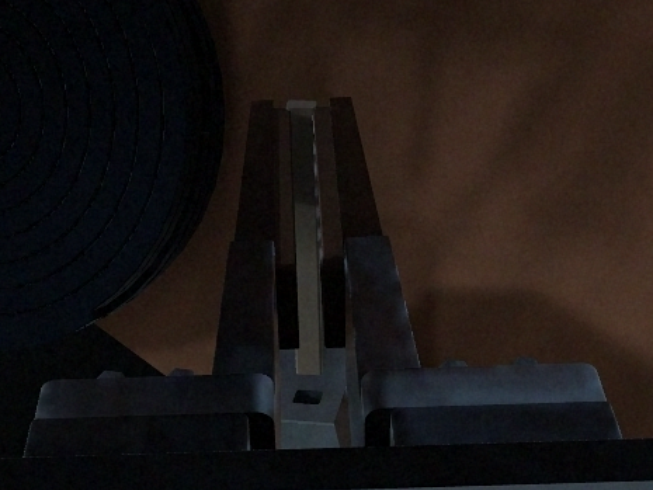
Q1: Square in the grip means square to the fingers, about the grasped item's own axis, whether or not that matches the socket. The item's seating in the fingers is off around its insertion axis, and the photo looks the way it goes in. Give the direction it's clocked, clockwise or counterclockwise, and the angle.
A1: clockwise, 7.9°

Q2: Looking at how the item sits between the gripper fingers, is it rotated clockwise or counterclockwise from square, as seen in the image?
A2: Clockwise

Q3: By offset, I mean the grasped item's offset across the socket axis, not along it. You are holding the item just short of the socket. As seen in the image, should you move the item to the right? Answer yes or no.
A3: No

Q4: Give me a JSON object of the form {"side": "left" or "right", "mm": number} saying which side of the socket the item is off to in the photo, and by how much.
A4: {"side": "right", "mm": 1.7}

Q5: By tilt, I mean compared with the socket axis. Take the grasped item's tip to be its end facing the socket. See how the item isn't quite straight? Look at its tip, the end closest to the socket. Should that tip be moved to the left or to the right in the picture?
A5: Right

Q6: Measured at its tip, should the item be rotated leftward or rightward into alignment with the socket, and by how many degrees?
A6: Rightward, 10.1°

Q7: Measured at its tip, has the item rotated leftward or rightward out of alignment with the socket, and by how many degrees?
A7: Leftward, 10.1°

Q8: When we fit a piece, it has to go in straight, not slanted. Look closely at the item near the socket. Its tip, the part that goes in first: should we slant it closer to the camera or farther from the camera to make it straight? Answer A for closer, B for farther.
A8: B

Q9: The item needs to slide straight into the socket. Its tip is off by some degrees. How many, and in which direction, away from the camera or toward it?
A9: 3.9 degrees, toward the camera.

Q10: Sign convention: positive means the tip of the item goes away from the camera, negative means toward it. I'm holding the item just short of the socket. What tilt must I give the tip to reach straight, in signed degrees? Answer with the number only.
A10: 3.9

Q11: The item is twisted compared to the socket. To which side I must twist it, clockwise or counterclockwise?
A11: Clockwise

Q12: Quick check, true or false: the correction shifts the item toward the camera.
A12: False

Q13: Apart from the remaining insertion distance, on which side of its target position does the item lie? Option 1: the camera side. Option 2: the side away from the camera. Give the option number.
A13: 1

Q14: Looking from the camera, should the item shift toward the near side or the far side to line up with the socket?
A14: Far side
